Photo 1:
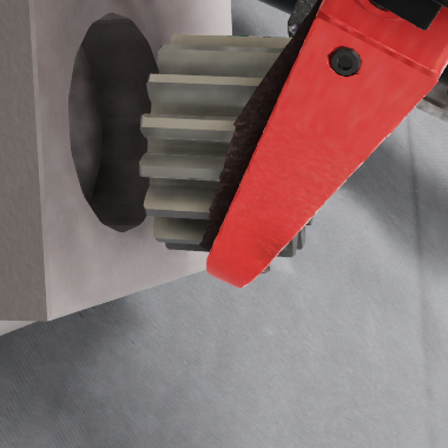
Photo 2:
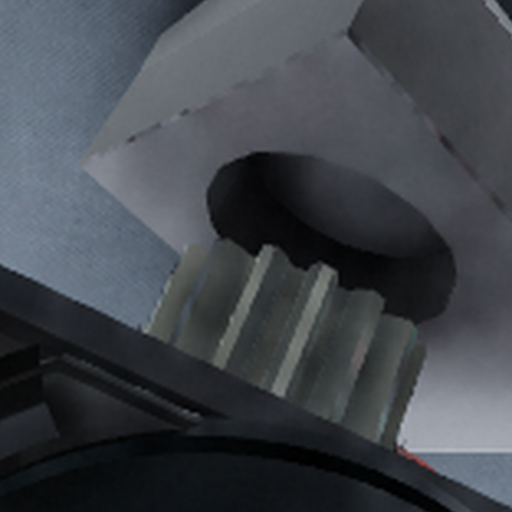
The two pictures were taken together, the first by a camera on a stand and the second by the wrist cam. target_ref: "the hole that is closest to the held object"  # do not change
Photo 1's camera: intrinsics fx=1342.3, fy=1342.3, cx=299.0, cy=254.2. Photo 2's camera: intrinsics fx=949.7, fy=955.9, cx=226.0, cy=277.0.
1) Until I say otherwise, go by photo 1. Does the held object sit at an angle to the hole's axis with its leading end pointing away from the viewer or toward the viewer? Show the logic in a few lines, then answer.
Leading end at (173, 142)
10 mm back along its center line: (222, 144)
If it were straight, that would be at (220, 140)
The difference has a component of 2.3 px away from the viewer
At about 1.94 px/mm, that's 2.3 / 1.94 = 1.2 mm
Its tail end leans asin(1.2 / 10) = 7° that way, so its leading end points toward the viewer
Answer: toward
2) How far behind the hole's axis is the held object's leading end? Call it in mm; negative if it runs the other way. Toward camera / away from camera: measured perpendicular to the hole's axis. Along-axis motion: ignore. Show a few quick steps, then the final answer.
Photo 1: leading end at (173, 142), hole at (121, 123)
Photo 2: leading end at (298, 309), hole at (327, 246)
Let g be the gap along the axis, d the offset away from photo 1's camera, and s the offset downward in photo 1
s ≈ 4.0 mm
In photo 1 it looks 10.0 mm out along the axis: 0.89 g + 0.45 d = 10.0
In photo 2 it looks 0.3 mm across the axis (right is positive): 0.83 d - 0.55 s = 0.3
Solving: g = 9.7 mm, d = 3.0 mm
Answer: 3.0
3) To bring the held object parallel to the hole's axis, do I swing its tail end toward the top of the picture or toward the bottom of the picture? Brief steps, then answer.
Leading end at (173, 142)
10 mm back along its center line: (222, 144)
If it were straight, that would be at (220, 140)
The difference has a component of 3.8 px toward the bottom of the picture
At about 5.13 px/mm, that's 3.8 / 5.13 = 0.7 mm
Its tail end leans asin(0.7 / 10) = 4° that way, so its leading end points toward the top of the picture
Answer: up
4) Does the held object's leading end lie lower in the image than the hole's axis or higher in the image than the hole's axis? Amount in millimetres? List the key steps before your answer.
Leading end at (173, 142), hole at (121, 123)
Gap along the axis ≈ 9.7 mm
Pushed straight in, it lands at (129, 143)
Its miss has a component of 20.4 px toward the bottom of the picture
Scale that way ≈ 5.05 px/mm
Offset = 20.4 / 5.05 = 4.0 mm
Answer: 4.0 mm lower
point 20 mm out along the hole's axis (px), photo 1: (215, 120)
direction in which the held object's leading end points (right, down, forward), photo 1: [-0.98, -0.06, 0.21]
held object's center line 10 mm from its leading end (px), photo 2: (276, 365)
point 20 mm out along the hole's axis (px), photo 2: (277, 349)
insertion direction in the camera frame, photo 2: [0.42, -0.78, 0.46]
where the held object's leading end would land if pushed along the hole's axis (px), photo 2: (321, 262)
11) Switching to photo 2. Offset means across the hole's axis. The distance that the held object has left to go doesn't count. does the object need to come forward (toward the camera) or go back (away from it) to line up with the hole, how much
forward, 5.0 mm
